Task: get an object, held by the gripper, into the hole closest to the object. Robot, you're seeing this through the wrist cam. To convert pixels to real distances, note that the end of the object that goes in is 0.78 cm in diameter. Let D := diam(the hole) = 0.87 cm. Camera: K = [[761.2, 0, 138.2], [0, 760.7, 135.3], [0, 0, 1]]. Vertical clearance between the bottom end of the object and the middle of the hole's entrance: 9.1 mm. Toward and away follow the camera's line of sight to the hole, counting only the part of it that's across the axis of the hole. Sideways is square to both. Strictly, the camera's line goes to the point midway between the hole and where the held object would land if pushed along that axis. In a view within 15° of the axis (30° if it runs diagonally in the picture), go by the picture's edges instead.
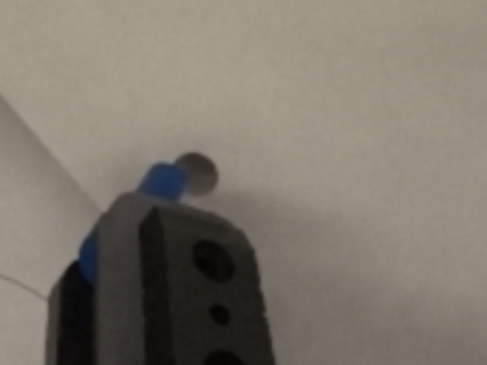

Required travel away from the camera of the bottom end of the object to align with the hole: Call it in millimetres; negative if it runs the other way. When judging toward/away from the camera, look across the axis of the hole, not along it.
+0.5
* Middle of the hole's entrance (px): (194, 175)
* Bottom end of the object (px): (167, 180)
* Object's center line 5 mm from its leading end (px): (158, 194)
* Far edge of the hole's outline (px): (183, 193)
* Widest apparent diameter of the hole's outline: 46 px
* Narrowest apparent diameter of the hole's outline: 42 px
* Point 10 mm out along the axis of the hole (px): (183, 195)
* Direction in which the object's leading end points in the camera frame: [0.33, -0.45, 0.83]
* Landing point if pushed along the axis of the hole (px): (177, 163)
